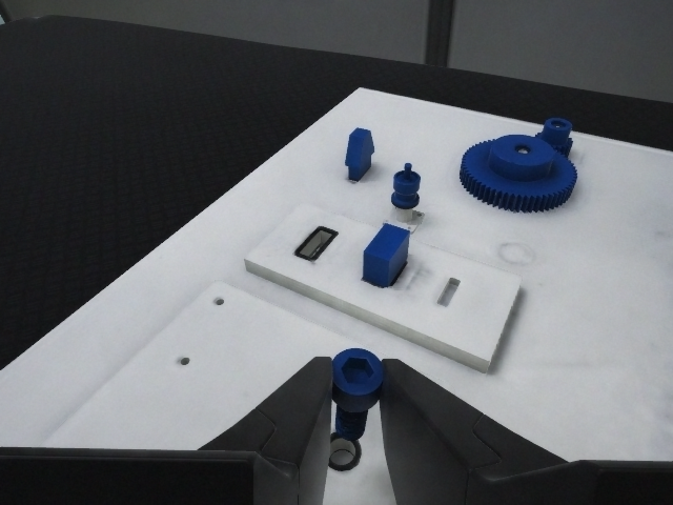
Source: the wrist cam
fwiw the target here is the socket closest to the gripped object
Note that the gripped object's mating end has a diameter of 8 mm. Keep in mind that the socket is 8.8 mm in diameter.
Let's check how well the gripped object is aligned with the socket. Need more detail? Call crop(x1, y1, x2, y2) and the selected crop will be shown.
crop(240, 315, 430, 505)
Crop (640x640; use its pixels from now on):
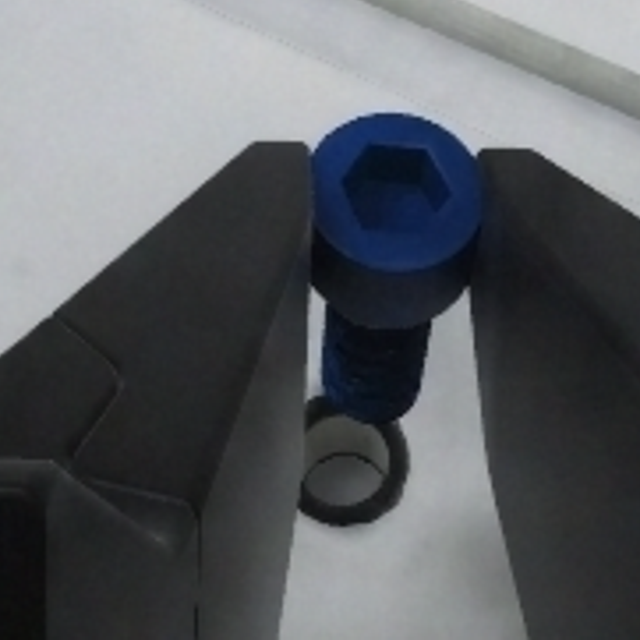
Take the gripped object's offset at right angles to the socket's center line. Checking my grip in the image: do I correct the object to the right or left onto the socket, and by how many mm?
Left, 3 mm
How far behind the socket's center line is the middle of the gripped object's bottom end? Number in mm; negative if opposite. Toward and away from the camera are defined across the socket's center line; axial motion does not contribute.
-5
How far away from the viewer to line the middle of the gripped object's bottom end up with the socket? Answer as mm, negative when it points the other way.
5
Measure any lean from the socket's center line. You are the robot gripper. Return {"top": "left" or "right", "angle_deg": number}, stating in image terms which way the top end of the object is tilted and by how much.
{"top": "right", "angle_deg": 4}
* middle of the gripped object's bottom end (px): [370, 378]
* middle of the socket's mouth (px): [342, 457]
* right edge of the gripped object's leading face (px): [420, 377]
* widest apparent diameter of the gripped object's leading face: 101 px
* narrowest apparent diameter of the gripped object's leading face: 95 px
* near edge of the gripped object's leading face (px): [372, 428]
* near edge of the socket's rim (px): [344, 506]
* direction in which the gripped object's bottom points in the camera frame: [-0.04, 0.73, 0.68]
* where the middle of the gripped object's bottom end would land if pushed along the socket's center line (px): [373, 509]
